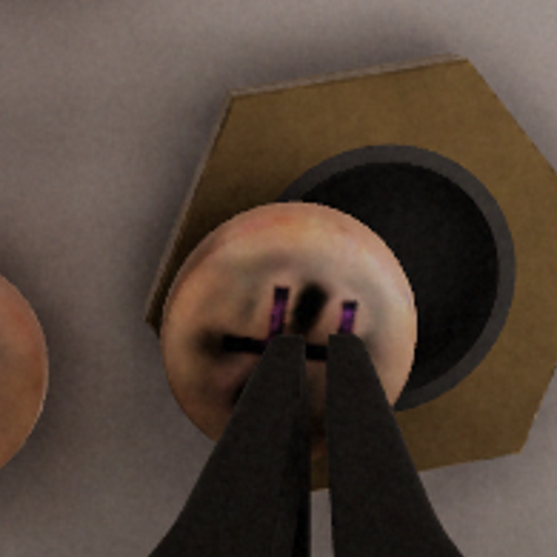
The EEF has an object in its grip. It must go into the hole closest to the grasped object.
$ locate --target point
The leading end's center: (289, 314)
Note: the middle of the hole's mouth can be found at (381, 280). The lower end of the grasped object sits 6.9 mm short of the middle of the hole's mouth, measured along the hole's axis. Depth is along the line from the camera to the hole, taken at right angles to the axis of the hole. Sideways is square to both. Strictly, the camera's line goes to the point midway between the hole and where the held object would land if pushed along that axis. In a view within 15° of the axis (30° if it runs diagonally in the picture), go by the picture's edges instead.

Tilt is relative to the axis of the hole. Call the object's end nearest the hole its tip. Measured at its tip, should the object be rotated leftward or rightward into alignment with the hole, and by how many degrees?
Leftward, 8°

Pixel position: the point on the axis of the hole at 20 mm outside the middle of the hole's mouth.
(416, 329)

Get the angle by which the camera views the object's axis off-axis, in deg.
19 degrees

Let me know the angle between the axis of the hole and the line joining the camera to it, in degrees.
18 degrees

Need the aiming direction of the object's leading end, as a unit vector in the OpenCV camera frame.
[0.03, -0.14, 0.99]

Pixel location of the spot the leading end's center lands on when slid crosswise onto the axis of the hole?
(392, 296)

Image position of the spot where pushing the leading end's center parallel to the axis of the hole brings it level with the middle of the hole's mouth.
(283, 298)

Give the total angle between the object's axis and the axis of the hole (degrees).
8 degrees
